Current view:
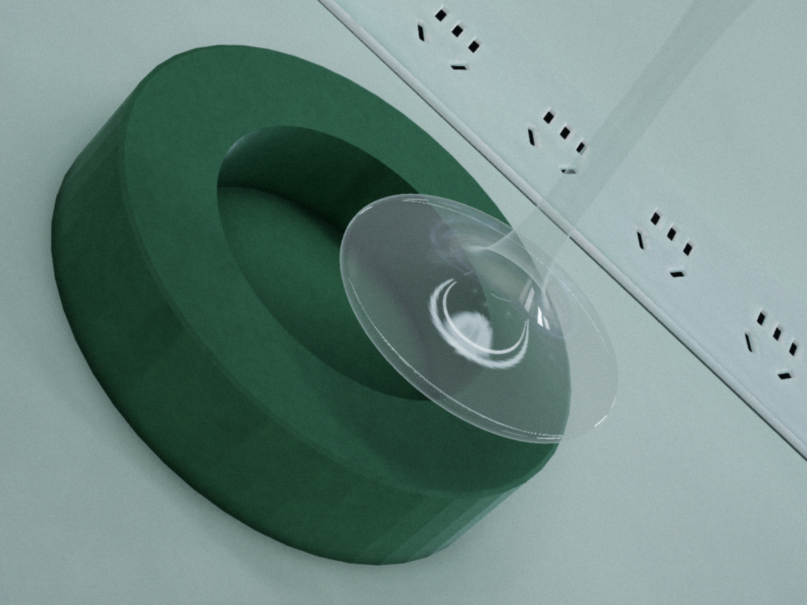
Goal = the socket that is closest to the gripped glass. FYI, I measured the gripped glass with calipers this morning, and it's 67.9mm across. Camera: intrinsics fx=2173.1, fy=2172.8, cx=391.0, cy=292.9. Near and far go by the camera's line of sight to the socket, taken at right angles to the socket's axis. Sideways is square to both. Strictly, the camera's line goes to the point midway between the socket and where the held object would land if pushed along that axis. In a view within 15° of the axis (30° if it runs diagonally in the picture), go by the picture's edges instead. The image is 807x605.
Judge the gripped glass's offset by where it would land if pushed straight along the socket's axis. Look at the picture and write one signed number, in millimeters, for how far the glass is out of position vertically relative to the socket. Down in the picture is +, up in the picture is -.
+27.2 mm
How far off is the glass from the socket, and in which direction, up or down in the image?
27.2 mm down
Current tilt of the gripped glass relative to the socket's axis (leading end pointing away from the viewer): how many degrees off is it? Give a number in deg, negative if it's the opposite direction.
1
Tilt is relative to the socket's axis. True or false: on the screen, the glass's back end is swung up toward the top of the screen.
True
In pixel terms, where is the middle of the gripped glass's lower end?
(478,319)
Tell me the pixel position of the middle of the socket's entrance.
(358,259)
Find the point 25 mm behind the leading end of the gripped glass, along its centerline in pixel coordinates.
(540,239)
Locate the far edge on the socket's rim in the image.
(425,199)
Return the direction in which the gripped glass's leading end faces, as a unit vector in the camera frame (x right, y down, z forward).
[-0.49, 0.66, 0.57]
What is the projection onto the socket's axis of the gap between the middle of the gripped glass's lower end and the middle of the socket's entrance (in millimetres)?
15.7
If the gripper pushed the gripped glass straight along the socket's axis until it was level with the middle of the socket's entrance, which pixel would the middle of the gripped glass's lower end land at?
(433,361)
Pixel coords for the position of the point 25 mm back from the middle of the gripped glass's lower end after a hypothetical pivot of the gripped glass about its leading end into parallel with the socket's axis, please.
(553,250)
